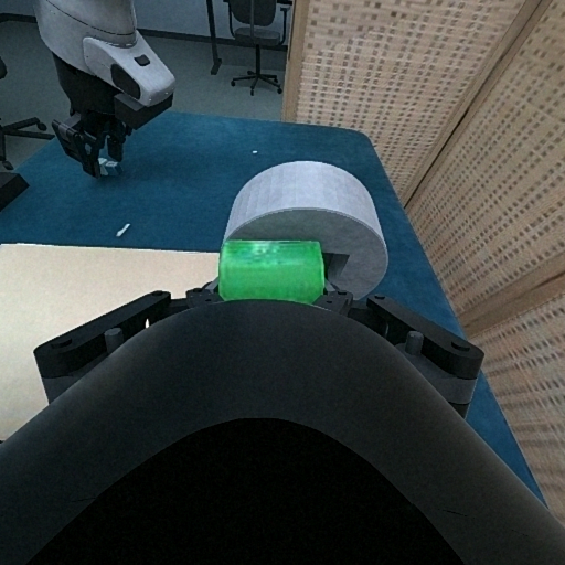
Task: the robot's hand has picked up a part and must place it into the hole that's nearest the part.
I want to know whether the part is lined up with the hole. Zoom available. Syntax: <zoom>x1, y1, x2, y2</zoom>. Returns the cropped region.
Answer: <zoom>140, 130, 440, 430</zoom>
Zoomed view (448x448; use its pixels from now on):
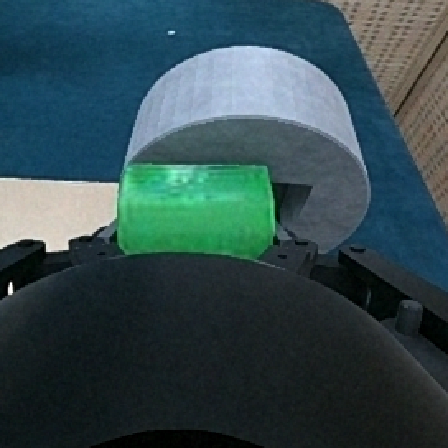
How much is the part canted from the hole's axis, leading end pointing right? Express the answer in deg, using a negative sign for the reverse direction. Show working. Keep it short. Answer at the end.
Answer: Leading end at (197, 213)
20 mm back along its center line: (196, 243)
If it were straight, that would be at (194, 247)
The difference has a component of 2.7 px right
At about 2.13 px/mm, that's 2.7 / 2.13 = 1.3 mm
Its back end leans asin(1.3 / 20) = 4° that way, so its leading end points left
Answer: -4
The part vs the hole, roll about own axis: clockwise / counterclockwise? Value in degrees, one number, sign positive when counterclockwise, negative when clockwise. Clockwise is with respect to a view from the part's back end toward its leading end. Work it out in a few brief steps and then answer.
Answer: Across its leading end, its midline runs from (135, 213) to (258, 213)
Matched to the hole, that would run from (134, 210) to (258, 216)
So it's rolled about 3° counterclockwise
Answer: 3
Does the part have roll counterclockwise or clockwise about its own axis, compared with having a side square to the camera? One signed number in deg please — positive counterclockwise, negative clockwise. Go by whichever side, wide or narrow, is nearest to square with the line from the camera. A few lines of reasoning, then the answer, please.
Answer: Across its leading end, its midline runs from (135, 213) to (258, 213)
Square to the camera, that would run from (135, 212) to (258, 214)
So it's rolled about 1° counterclockwise
Answer: 1
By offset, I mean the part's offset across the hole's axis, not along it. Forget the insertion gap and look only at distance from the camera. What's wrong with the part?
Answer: Too close to the camera.
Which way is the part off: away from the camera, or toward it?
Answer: toward
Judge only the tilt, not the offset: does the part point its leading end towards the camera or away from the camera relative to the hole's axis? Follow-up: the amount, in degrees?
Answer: Away, 9°
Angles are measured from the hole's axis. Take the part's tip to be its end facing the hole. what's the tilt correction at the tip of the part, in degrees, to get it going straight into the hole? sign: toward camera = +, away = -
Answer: +9°
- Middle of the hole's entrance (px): (240, 217)
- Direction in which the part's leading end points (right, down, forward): [-0.02, -0.72, 0.70]
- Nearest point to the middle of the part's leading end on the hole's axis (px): (240, 232)
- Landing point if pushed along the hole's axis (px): (198, 197)
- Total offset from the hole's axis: 27.7 mm
